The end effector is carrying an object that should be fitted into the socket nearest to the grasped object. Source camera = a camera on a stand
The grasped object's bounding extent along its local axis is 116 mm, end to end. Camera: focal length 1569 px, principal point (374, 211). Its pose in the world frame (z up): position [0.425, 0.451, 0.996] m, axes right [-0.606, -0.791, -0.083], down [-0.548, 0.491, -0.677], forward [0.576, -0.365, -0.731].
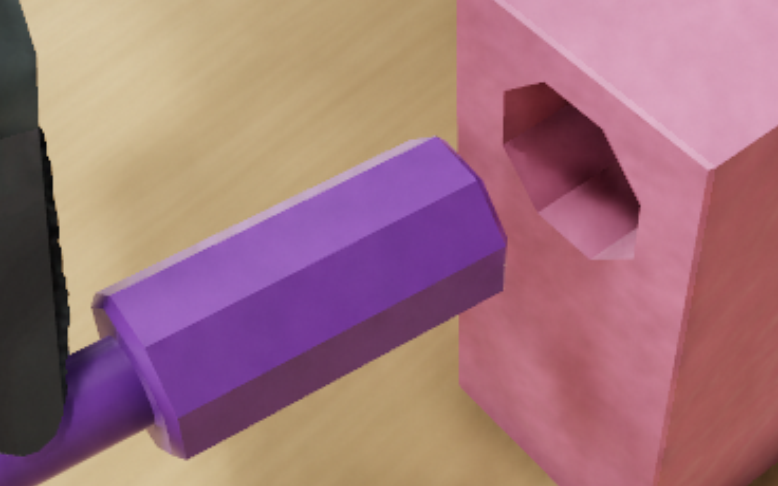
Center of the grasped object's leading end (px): (463, 210)
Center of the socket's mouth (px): (567, 173)
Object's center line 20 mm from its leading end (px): (303, 291)
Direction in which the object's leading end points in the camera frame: [0.84, -0.42, 0.33]
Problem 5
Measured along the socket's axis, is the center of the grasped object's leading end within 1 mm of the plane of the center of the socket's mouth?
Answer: No
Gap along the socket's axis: 12 mm
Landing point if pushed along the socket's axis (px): (549, 156)
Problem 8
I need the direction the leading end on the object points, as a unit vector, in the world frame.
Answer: [-0.09, -1.00, -0.03]
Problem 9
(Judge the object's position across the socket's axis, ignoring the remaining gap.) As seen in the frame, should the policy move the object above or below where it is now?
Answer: Below
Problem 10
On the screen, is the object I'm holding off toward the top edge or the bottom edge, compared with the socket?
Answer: top
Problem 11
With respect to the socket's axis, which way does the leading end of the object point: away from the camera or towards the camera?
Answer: Towards
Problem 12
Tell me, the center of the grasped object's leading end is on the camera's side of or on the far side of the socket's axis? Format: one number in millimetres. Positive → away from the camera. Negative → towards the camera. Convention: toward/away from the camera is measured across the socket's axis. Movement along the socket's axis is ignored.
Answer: 1
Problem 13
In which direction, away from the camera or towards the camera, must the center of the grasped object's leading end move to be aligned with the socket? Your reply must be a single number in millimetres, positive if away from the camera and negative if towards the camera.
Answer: -1
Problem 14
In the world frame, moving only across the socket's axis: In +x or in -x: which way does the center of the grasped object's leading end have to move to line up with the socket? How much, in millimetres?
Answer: 3 mm -x
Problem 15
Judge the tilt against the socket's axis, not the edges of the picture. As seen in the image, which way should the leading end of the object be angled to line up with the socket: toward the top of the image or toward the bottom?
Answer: top
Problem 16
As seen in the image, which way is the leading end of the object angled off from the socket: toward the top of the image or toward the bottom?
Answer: bottom
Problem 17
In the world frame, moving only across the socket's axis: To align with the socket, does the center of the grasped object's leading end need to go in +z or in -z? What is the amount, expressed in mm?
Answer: 0 mm
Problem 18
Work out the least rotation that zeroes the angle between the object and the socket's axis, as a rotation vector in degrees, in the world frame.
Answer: [-2, 0, 5]
